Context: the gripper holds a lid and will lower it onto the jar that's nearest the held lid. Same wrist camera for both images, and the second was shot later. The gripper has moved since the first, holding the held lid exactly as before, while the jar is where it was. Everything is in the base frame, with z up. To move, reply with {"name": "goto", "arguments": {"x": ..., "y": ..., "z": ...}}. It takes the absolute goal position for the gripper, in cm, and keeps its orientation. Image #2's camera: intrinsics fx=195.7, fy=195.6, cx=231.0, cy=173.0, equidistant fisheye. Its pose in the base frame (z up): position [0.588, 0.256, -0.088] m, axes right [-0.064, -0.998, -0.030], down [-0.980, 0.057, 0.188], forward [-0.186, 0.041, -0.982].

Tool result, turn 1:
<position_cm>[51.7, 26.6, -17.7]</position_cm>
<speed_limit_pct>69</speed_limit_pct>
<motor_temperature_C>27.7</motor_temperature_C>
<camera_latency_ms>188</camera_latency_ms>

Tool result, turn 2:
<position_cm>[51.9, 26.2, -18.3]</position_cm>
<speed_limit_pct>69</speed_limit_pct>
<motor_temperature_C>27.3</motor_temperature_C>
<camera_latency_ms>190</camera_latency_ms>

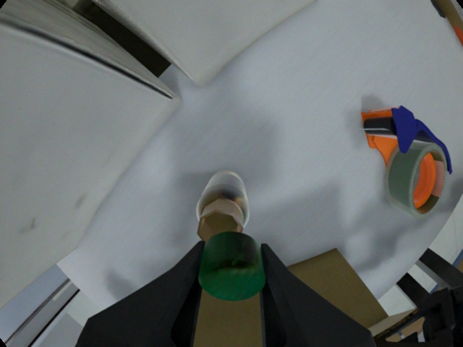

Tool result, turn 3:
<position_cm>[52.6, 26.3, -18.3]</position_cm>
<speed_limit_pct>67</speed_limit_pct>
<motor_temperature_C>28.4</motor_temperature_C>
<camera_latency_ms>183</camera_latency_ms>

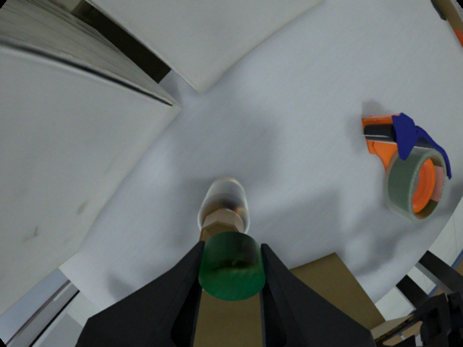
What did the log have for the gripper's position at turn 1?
[51.7, 26.6, -17.7]
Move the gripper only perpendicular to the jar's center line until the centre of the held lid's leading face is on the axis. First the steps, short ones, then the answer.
Now at [52.6, 26.3, -18.3]
Move by [0.4, 0.7, 0.0]
x: 52.6 + 0.4 = 53.0
y: 26.3 + 0.7 = 27.0
z: -18.3 + 0.0 = -18.3
So: {"name": "goto", "arguments": {"x": 53.0, "y": 27.0, "z": -18.3}}
